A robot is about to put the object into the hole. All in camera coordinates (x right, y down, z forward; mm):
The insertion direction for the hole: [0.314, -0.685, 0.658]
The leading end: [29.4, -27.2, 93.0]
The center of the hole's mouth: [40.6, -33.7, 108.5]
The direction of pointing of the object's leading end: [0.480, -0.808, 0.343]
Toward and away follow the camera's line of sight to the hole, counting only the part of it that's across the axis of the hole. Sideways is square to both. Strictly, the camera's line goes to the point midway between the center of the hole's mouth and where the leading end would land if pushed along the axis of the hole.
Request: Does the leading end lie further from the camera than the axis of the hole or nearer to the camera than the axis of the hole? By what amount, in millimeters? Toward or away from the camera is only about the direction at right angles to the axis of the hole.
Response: Nearer, 7.1 mm
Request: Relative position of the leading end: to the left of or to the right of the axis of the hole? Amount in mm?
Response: Left, 5.2 mm
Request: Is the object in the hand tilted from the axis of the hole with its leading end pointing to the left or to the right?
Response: Right
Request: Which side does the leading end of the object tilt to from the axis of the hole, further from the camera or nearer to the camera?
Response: Nearer
